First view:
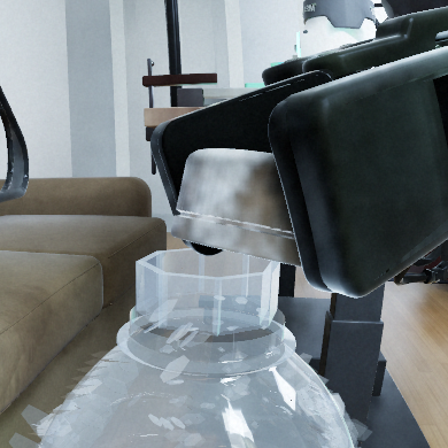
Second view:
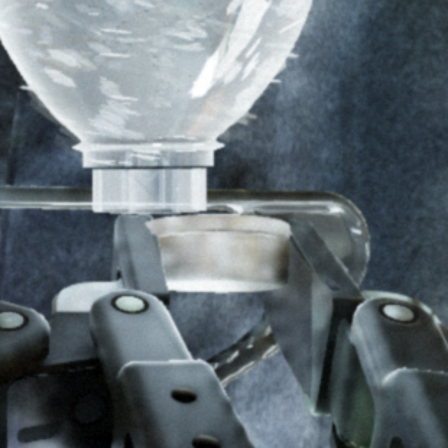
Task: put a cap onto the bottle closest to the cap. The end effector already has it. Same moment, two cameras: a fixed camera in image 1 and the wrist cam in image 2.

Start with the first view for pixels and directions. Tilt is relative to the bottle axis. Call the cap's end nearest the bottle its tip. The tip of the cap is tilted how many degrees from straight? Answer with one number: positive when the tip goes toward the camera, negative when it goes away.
+9°
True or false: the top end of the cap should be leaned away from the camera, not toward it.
False
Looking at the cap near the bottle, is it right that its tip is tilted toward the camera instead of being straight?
Yes
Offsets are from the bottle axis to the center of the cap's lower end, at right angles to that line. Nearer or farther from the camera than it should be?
nearer
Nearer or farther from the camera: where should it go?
farther
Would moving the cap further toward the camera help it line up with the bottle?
No
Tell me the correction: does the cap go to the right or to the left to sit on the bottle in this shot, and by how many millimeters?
To the left, 9.1 millimeters
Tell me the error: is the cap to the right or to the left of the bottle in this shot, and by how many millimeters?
To the right, 9.1 millimeters
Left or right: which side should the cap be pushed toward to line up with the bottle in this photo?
left
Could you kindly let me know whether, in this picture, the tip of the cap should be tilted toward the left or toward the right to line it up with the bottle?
The tip should be tilted toward the right.
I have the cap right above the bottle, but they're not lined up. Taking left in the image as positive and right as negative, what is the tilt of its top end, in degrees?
-10°
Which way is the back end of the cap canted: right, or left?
It's canted right.
